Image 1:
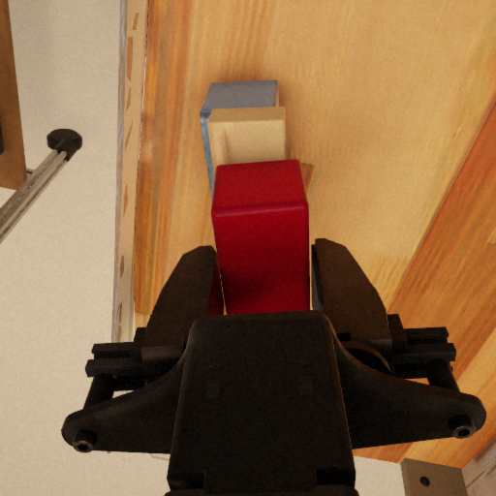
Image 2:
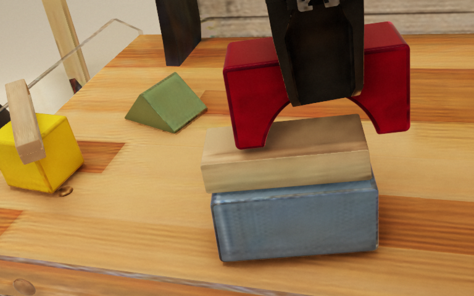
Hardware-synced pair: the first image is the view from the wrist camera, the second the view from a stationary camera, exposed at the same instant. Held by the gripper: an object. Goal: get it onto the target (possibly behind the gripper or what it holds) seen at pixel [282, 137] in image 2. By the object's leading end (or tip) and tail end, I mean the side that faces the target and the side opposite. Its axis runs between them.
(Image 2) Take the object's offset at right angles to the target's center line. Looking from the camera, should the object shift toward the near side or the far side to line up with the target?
Near side
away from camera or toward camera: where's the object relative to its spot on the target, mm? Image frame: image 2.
away from camera, 4.0 mm
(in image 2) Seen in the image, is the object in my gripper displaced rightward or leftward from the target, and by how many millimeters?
Rightward, 13.7 mm
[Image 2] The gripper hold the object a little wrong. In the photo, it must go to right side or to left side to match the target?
Left side
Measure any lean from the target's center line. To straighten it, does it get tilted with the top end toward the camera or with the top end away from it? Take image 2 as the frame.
Top toward
